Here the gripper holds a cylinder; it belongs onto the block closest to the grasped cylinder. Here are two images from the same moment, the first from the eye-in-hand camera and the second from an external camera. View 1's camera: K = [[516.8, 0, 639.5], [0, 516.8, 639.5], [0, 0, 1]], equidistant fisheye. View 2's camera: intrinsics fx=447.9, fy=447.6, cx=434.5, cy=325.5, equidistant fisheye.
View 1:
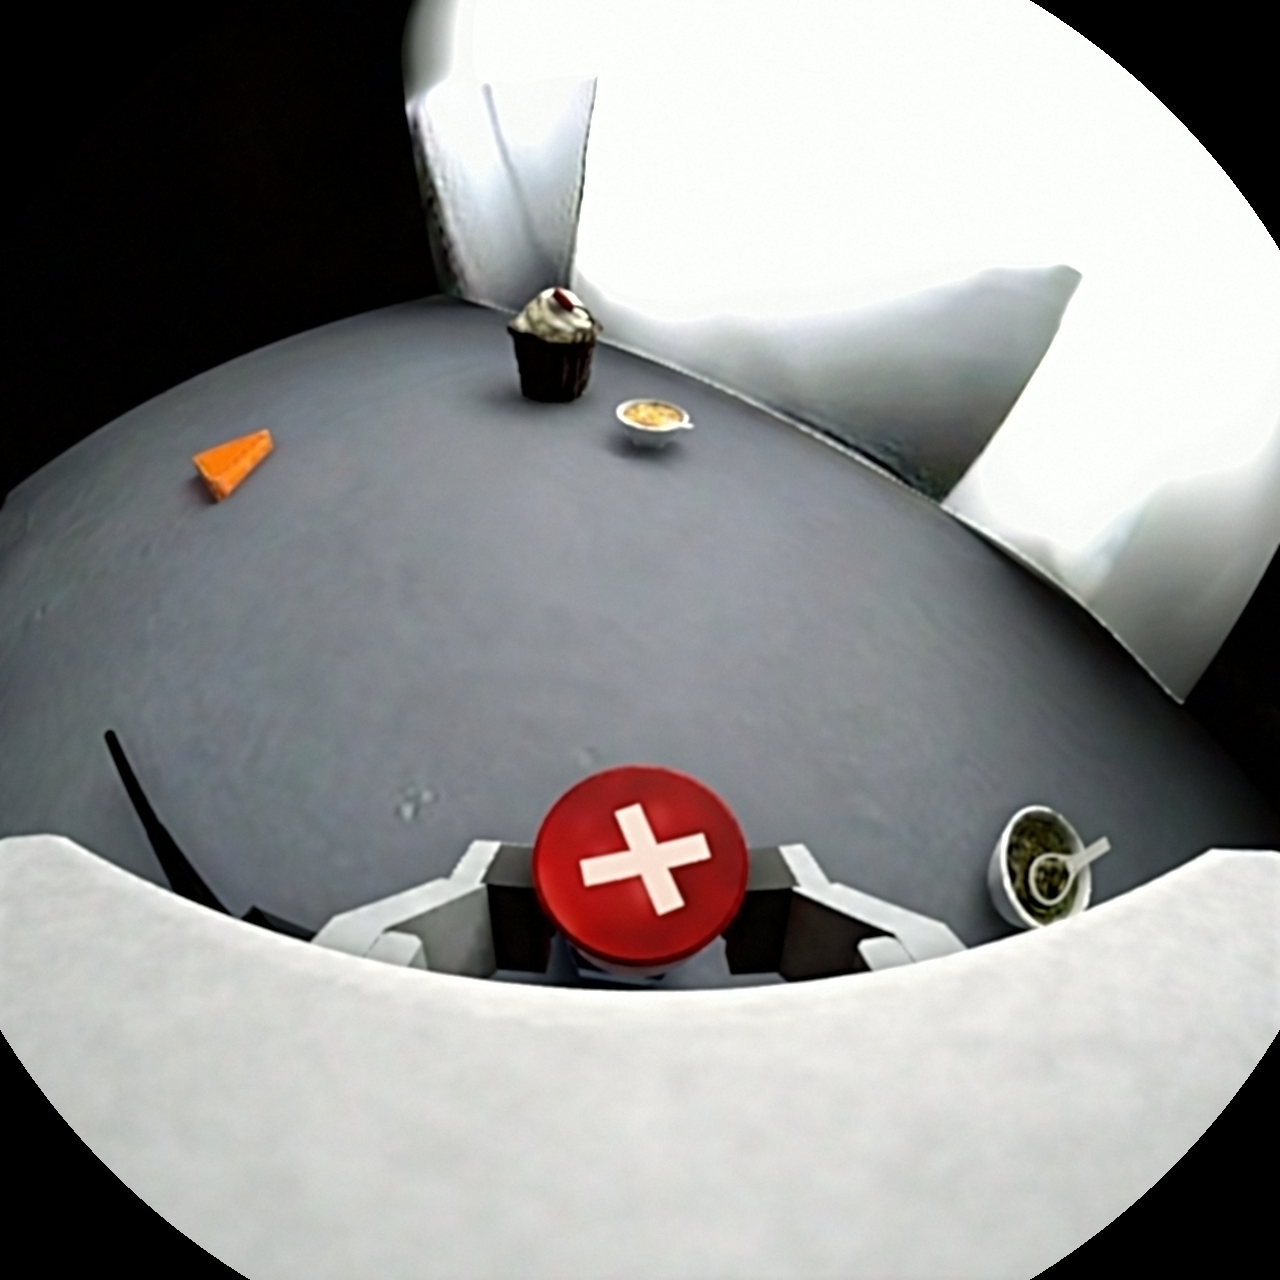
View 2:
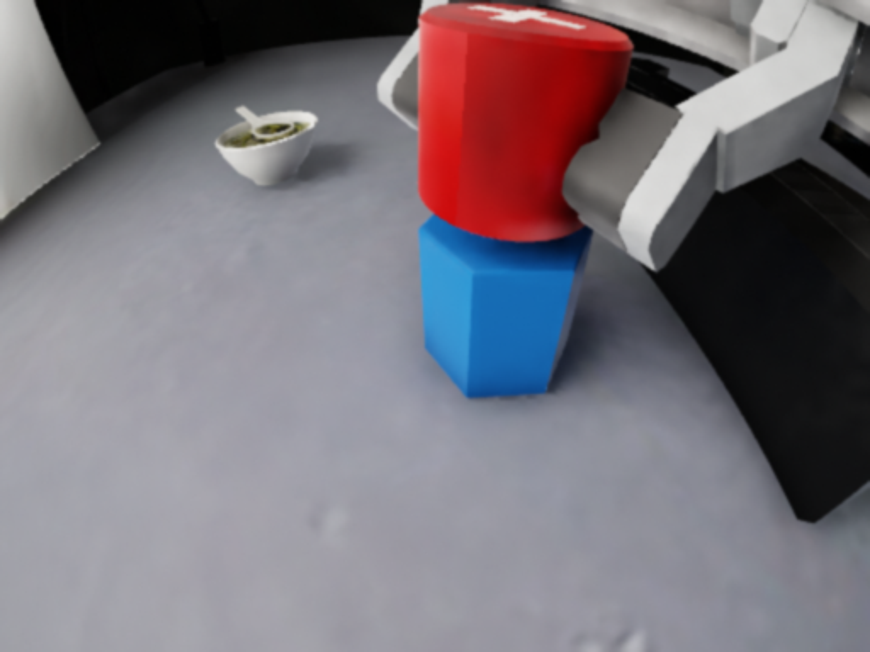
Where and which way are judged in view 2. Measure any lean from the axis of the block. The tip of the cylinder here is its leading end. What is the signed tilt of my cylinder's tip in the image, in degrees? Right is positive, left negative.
-3°
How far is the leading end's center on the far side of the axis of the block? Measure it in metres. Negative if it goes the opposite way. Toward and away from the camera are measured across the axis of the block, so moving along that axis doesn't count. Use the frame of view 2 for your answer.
0.0006
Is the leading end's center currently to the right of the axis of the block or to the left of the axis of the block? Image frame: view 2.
left
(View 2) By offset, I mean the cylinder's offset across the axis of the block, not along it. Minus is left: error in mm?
-1.0 mm
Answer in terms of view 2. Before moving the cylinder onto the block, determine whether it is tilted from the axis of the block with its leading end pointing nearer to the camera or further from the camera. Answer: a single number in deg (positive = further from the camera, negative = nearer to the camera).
3
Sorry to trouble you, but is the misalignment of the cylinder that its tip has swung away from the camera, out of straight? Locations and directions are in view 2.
Yes
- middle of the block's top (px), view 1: (629, 907)
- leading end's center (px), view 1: (638, 901)
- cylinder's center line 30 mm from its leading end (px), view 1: (640, 860)
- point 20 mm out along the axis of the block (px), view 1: (639, 886)
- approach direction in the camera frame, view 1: [-0.09, 0.64, 0.76]
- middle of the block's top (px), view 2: (509, 223)
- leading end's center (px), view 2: (506, 192)
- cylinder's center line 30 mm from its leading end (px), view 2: (527, 21)
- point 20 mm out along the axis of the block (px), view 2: (517, 118)
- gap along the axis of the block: 0.0061 m
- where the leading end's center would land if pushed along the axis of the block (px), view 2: (504, 221)
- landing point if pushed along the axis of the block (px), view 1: (635, 906)
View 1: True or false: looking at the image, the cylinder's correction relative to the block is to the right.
False
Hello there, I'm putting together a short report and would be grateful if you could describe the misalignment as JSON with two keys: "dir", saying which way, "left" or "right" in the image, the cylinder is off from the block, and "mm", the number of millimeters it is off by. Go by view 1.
{"dir": "right", "mm": 1.1}
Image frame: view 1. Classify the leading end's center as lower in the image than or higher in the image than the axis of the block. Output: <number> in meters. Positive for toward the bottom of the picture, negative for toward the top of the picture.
-0.0002
